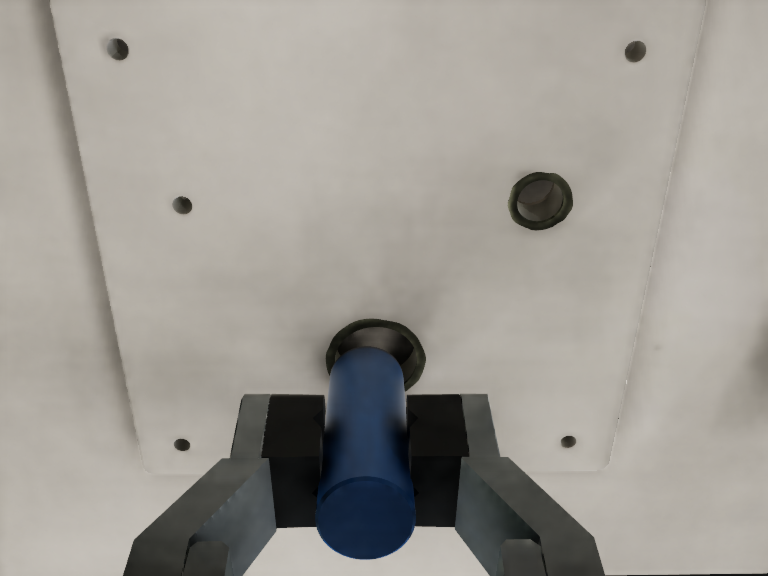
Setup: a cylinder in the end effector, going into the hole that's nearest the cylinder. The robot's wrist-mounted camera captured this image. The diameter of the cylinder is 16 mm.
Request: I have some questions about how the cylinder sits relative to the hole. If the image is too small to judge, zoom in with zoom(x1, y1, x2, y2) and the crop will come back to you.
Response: zoom(220, 156, 640, 576)
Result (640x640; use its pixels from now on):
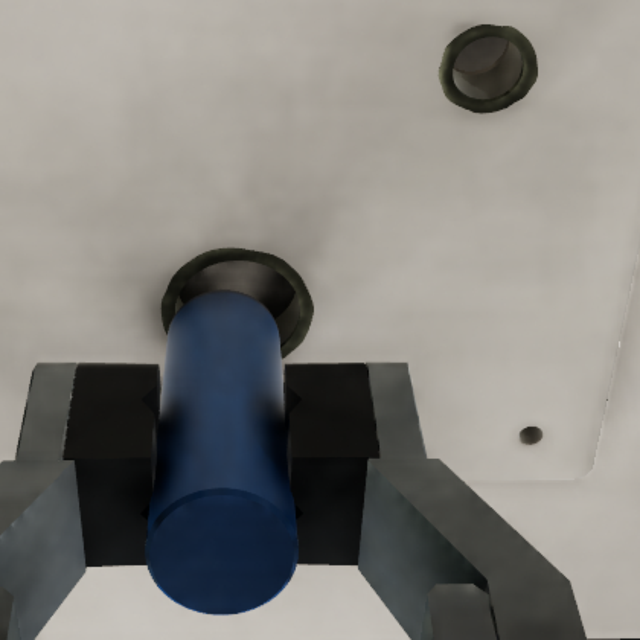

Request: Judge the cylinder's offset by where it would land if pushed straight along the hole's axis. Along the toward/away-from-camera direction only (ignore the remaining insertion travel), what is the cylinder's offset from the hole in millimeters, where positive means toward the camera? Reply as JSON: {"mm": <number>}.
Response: {"mm": -3.3}

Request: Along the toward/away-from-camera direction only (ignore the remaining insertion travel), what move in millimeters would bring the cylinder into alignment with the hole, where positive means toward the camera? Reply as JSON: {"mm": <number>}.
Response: {"mm": 3.3}

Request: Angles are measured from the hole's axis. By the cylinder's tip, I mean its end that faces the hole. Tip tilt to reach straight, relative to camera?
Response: 10° toward the camera.

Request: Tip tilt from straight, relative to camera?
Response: 10° away from the camera.
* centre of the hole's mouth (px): [237, 312]
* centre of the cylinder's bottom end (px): [223, 339]
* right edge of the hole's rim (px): [300, 311]
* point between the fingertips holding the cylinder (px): [222, 394]
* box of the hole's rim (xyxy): [176, 260, 299, 362]
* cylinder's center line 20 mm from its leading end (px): [223, 411]
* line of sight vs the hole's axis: 36°
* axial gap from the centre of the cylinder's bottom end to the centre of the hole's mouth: 1.8 mm
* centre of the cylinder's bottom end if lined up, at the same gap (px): [237, 320]
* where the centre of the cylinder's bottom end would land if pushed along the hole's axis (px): [223, 331]
